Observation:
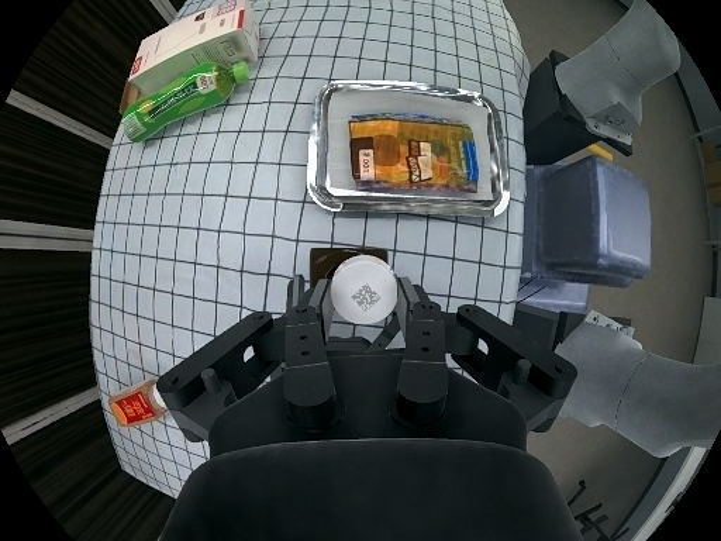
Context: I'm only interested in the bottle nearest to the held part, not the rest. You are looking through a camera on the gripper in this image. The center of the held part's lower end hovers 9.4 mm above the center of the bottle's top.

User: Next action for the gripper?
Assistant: Swing the held part's back end 13 degrees toward the top of the picture, pivoting on its leading end. Shift the held part 11 mm to the left. Then push it straight on.
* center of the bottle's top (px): (347, 286)
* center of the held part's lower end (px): (364, 287)
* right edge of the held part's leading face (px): (396, 287)
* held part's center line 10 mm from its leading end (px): (364, 292)
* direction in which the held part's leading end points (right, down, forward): [0.01, -0.26, 0.97]
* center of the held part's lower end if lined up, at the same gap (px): (346, 287)
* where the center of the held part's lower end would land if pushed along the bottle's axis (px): (363, 285)
